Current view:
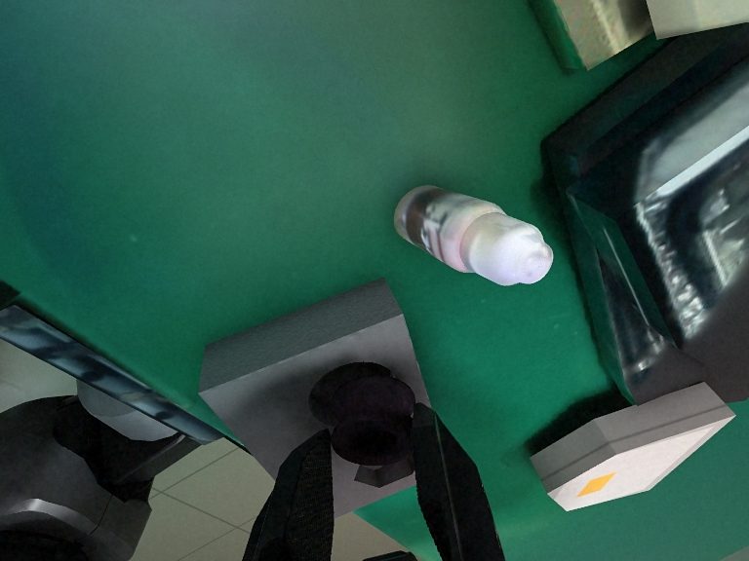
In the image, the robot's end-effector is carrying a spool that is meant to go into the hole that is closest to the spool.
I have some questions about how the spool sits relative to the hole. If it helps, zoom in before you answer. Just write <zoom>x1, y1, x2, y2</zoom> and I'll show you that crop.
<zoom>250, 290, 470, 510</zoom>
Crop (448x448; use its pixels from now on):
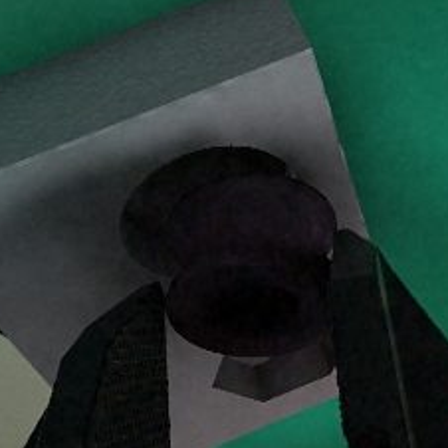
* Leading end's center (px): [251, 229]
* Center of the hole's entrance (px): [212, 215]
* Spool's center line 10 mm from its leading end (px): [254, 276]
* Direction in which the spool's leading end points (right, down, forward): [-0.05, -0.60, 0.80]
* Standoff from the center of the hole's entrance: 5.2 mm
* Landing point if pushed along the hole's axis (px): [245, 209]

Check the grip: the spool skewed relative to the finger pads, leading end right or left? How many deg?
3° right

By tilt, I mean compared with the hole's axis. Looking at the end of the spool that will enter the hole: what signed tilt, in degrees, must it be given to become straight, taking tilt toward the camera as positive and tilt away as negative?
-2°

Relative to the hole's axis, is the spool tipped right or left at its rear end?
Left
